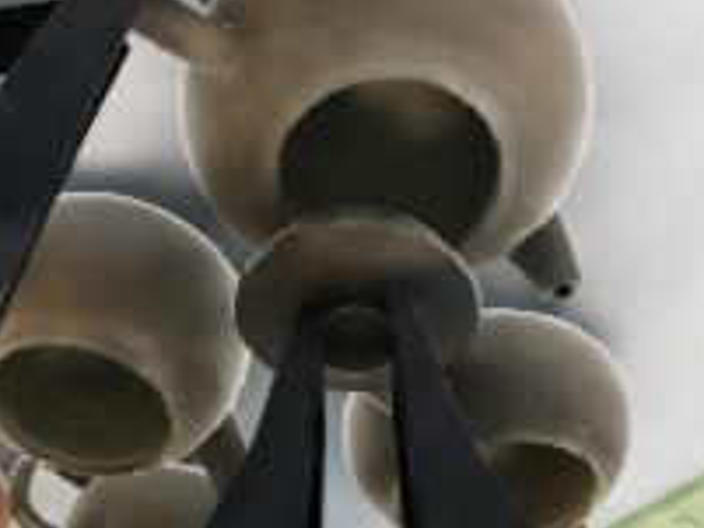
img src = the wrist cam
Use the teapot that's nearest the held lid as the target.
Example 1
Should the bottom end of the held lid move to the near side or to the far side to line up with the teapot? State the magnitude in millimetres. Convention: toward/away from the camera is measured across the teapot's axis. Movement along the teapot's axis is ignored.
Near side, 19.7 mm

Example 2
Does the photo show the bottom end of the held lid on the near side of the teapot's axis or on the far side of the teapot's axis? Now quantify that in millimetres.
Far side, 19.7 mm

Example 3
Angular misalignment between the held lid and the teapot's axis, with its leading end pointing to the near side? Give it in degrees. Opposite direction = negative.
5

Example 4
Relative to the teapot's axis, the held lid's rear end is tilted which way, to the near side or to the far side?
Far side

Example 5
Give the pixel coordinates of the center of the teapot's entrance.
(388, 178)

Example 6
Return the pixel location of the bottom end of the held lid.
(356, 277)

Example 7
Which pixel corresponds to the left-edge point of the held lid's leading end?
(259, 279)

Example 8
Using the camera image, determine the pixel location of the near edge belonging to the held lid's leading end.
(352, 203)

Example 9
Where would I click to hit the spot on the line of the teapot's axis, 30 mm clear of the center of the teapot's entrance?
(394, 292)

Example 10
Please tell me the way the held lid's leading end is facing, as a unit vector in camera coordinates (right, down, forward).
[-0.03, -0.76, 0.65]

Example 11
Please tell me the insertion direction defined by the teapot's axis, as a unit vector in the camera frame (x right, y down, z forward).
[-0.03, -0.70, 0.71]

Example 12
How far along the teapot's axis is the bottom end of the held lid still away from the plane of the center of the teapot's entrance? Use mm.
3.1 mm

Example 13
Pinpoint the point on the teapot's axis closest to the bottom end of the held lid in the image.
(388, 188)

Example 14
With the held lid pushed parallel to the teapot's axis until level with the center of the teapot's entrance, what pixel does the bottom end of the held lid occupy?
(356, 266)
